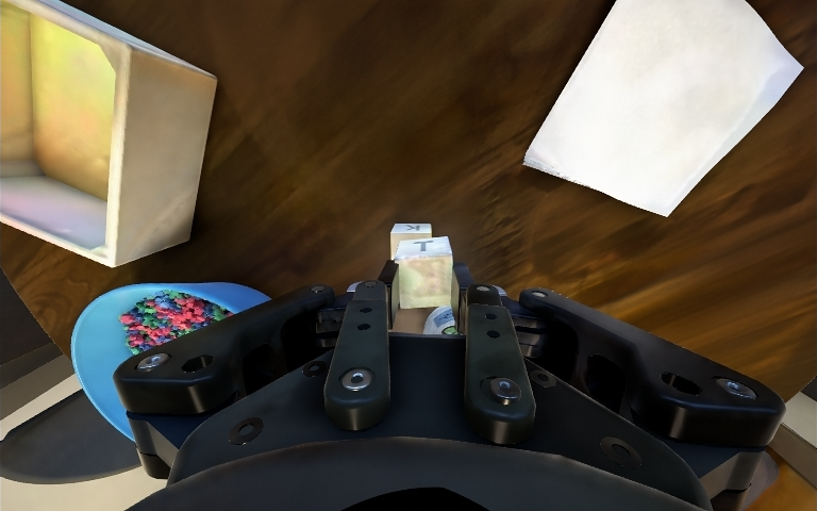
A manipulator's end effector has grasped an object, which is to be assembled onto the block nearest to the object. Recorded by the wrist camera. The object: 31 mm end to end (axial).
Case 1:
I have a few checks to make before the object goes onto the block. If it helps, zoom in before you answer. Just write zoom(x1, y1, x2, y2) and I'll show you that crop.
zoom(350, 210, 490, 350)
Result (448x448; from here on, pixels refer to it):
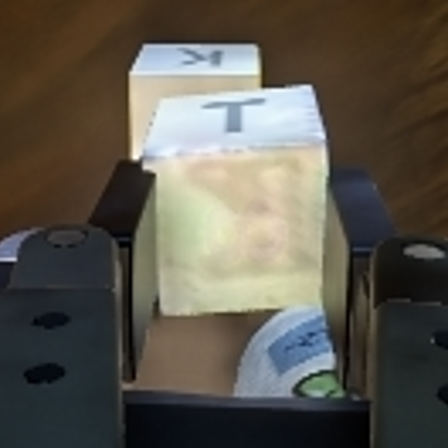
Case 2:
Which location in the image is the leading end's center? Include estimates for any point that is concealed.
(240, 163)
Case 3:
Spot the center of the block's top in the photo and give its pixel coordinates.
(194, 135)
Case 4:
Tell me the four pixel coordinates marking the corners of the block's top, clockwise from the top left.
(127, 71), (261, 73), (257, 197), (130, 194)
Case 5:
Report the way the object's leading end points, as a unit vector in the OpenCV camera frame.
[0.06, -0.34, 0.94]
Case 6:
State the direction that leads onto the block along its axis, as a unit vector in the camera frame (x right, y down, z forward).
[0.06, -0.33, 0.94]
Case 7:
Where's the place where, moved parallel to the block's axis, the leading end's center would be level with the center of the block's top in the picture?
(241, 120)
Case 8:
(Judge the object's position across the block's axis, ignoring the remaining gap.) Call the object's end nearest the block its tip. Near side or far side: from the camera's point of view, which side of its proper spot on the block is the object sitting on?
Near side
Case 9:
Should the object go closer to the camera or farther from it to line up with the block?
Farther
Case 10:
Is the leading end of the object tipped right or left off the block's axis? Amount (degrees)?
0°
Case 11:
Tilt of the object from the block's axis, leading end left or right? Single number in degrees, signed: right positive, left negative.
0
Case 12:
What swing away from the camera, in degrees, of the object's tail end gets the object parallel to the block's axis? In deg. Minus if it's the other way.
0
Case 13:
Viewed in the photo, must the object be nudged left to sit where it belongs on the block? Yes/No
Yes
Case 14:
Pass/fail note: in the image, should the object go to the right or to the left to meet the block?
To the left
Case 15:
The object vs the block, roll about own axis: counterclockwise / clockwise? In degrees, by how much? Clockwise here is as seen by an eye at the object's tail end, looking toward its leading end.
Counterclockwise, 6°
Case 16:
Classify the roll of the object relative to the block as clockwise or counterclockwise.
Counterclockwise
